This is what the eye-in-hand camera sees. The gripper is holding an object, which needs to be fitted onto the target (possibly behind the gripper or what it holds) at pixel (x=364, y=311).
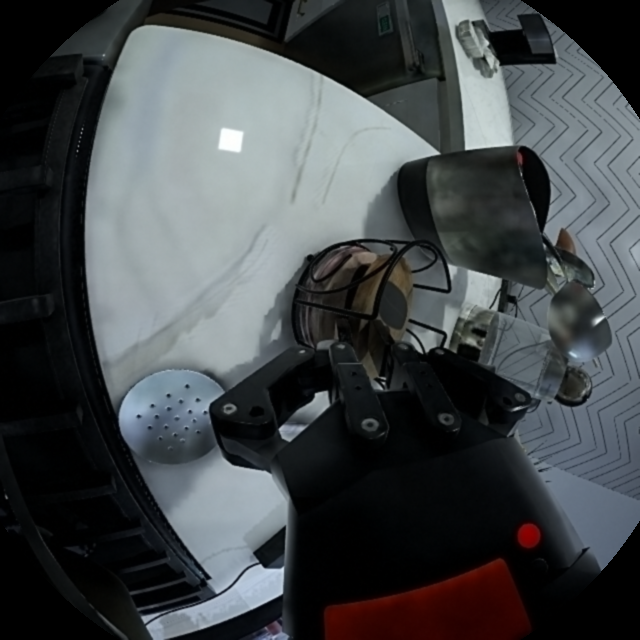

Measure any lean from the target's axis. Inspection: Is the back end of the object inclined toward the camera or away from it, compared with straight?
The back end is inclined 11.4° away from the camera.
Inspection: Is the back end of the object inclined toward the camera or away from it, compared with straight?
The back end is inclined 11.4° away from the camera.
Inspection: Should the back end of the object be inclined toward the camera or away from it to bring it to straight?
The back end should be inclined 11.4° toward the camera.
